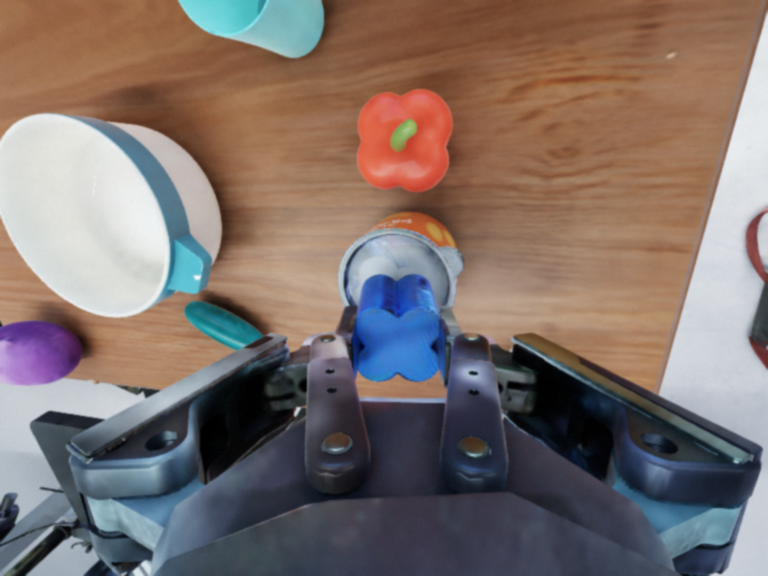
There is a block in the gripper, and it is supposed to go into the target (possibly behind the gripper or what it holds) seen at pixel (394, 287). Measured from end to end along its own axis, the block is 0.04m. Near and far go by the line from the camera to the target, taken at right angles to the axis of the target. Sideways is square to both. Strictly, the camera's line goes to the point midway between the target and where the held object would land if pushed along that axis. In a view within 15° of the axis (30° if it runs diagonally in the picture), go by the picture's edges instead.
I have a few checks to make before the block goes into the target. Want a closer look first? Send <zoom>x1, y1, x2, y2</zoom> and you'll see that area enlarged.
<zoom>280, 170, 510, 400</zoom>
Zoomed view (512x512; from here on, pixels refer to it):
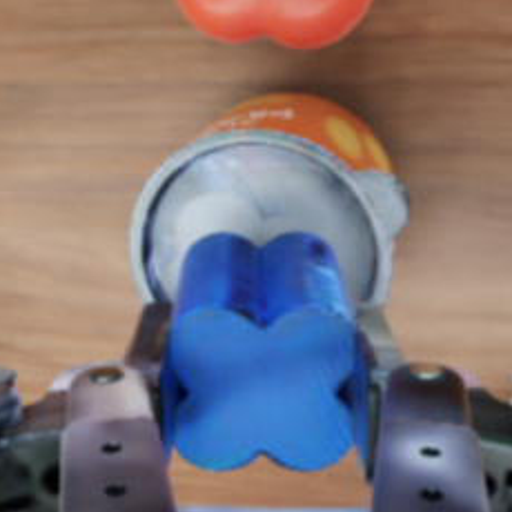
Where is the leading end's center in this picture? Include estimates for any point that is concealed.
(259, 303)
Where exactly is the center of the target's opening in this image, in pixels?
(255, 262)
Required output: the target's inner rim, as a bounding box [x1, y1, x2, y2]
[142, 144, 376, 366]
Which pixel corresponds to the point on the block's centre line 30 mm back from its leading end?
(261, 367)
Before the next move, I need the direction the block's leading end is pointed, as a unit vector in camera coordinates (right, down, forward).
[0.02, -0.38, 0.92]
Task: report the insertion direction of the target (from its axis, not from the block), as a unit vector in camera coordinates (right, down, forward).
[0.22, -0.36, 0.91]
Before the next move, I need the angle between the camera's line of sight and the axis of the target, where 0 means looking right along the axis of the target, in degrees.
24°
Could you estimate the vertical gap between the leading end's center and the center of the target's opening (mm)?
6 mm
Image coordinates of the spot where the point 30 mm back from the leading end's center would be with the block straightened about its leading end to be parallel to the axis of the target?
(231, 363)
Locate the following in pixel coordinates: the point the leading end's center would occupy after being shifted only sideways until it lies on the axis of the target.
(250, 270)
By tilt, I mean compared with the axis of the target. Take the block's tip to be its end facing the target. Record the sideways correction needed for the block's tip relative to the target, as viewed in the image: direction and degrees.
Right, 11°
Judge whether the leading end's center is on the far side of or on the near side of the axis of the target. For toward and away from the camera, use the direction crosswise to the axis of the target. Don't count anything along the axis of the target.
Far side
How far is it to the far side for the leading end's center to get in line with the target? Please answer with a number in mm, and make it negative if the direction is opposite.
-7
